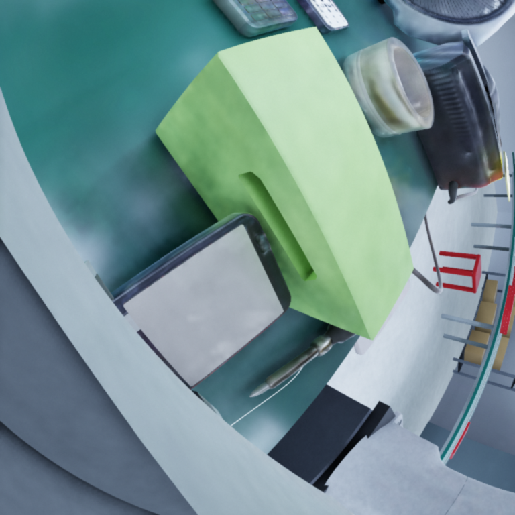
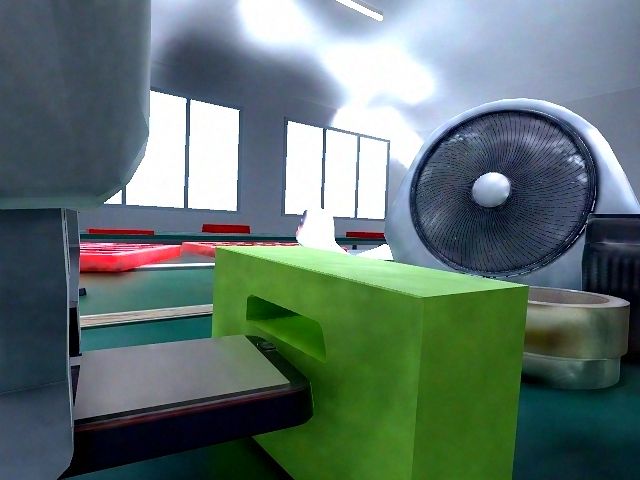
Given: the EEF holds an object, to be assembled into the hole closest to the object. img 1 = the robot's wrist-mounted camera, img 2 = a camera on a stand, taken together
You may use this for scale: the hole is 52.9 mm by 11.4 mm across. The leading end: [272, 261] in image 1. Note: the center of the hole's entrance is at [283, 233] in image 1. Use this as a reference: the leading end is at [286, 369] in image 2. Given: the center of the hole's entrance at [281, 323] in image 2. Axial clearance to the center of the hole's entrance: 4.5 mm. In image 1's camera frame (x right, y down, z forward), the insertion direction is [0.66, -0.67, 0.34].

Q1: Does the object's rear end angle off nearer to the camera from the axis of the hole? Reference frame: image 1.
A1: yes
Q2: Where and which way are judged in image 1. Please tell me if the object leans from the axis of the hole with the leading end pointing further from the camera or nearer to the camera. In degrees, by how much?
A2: 4 degrees further
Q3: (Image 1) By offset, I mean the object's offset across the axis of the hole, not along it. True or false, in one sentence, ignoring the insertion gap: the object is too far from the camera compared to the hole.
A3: True, it is too far from the camera.
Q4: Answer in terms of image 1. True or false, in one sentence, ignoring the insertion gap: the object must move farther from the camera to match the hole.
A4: False, it must not move farther from the camera.
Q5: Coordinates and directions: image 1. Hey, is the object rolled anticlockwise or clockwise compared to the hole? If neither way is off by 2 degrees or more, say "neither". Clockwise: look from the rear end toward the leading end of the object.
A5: neither
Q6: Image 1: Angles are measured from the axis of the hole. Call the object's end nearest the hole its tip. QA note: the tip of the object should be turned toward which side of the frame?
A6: Left
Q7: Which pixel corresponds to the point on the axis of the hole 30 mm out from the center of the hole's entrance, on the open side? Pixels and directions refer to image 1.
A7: [226, 291]
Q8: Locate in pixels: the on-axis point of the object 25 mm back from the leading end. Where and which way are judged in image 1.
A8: [225, 296]
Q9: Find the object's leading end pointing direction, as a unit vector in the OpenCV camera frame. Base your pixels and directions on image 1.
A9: [0.74, -0.54, 0.39]
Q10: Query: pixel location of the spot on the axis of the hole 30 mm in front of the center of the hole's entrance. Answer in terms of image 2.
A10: [195, 334]
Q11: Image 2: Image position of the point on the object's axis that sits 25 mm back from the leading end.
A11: [206, 381]
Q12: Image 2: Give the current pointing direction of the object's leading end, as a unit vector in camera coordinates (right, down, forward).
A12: [0.89, 0.00, 0.46]
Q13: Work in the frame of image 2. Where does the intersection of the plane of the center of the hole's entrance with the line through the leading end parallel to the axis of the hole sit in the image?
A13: [298, 366]
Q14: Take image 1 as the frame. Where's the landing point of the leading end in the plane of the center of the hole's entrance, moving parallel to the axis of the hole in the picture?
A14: [279, 253]
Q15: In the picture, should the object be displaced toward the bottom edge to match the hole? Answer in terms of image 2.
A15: No
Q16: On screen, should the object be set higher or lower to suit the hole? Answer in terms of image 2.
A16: higher
